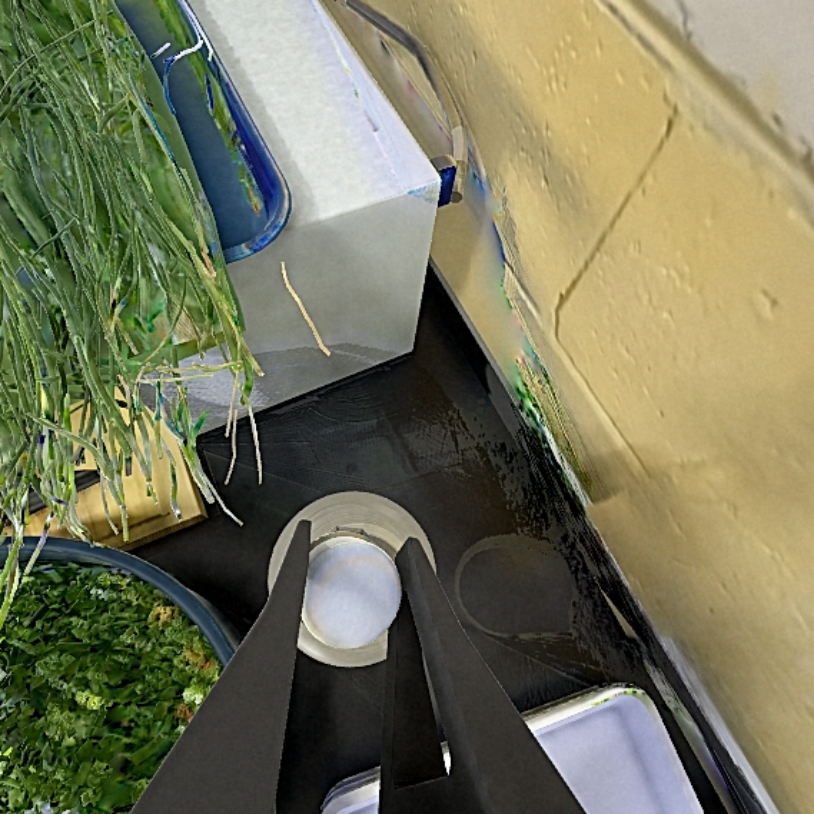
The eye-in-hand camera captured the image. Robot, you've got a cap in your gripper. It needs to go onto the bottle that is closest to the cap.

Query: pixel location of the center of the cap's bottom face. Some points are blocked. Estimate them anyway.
[342, 583]
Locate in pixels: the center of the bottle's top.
[345, 560]
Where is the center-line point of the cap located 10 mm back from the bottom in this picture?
[347, 589]
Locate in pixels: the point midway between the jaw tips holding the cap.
[355, 538]
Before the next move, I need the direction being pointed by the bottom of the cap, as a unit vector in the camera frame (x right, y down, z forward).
[-0.27, 0.14, 0.95]
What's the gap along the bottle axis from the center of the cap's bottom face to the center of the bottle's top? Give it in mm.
Unclear when looking along the axis: about 3 to 21 mm. A side view would help.
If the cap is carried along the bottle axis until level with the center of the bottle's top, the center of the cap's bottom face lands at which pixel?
[344, 585]
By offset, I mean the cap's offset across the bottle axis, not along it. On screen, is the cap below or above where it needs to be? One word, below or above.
below
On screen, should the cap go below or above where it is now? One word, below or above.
above
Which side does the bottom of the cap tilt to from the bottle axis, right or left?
left
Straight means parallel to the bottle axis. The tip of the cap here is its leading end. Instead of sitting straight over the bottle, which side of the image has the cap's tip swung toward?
Left
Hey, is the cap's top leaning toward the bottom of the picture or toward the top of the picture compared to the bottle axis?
down
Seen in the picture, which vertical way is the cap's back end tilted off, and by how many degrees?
Down, 11°
